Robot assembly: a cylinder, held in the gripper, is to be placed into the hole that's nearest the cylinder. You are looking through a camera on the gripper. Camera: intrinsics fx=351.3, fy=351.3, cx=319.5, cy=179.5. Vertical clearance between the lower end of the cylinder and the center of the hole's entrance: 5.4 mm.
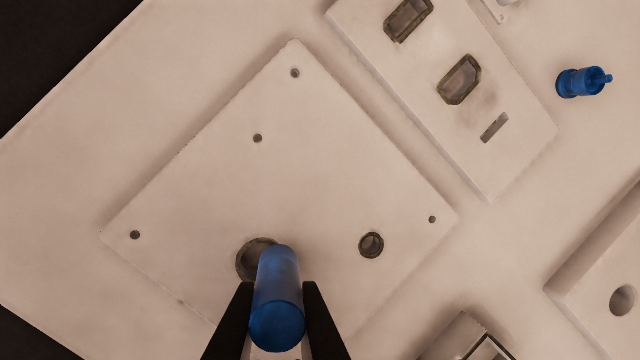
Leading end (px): x=278, y=262
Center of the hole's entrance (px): x=260, y=262
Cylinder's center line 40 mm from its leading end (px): x=277, y=311
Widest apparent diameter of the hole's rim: 41 px
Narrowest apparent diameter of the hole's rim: 38 px
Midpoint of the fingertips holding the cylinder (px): x=275, y=288
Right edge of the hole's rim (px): x=280, y=258
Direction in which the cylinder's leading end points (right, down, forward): [-0.11, -0.14, 0.98]
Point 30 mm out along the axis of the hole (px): x=264, y=294
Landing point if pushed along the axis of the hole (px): x=277, y=257
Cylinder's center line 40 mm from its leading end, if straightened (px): x=290, y=310

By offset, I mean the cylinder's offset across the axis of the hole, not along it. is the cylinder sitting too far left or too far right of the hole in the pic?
too far right

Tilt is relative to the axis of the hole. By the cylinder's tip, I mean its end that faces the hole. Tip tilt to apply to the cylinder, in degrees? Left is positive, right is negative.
+5°

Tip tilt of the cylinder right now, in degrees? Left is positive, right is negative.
-5°
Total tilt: 5 deg
